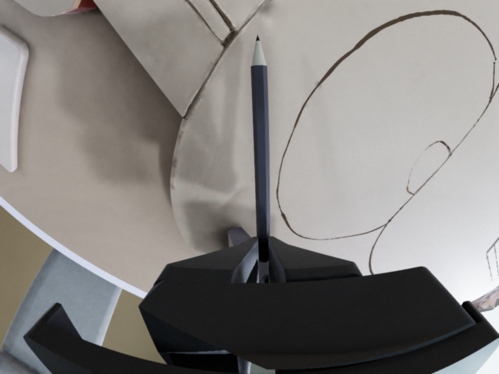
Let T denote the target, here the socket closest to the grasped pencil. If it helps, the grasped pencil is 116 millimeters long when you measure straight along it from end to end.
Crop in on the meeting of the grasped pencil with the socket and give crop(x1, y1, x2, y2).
crop(200, 180, 320, 300)
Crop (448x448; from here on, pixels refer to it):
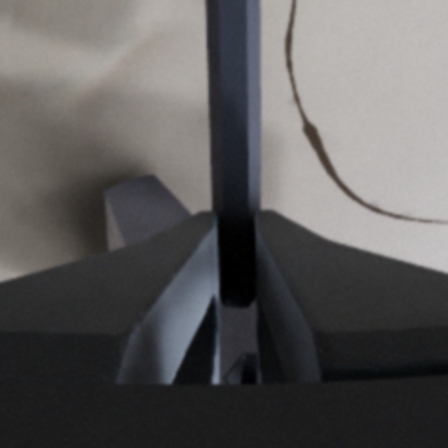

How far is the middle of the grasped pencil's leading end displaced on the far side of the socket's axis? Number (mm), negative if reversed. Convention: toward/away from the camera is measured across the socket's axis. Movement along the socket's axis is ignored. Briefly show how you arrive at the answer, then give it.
Leading end at [237, 296], socket at [260, 378]
Gap along the axis ≈ 17.9 mm
Pushed straight in, it lands at [230, 358]
Its miss has a component of 16.5 px further from the camera
Scale that way ≈ 4.97 px/mm
Offset = 16.5 / 4.97 = 3.3 mm
So: 3.3

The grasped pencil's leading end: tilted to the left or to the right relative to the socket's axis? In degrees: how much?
Right, 5 degrees

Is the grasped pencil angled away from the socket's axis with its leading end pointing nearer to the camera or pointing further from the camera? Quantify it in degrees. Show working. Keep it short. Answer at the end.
Leading end at [237, 296]
30 mm back along its center line: [235, 126]
If it were straight, that would be at [250, 157]
The difference has a component of 34.9 px further from the camera
At about 5.19 px/mm, that's 34.9 / 5.19 = 6.7 mm
Its rear end leans asin(6.7 / 30) = 13° that way, so its leading end points nearer to the camera
So: Nearer, 13 degrees

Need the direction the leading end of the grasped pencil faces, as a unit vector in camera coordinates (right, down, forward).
[0.04, 0.93, 0.38]

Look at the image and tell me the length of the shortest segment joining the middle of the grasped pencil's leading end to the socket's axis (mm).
6.3 mm
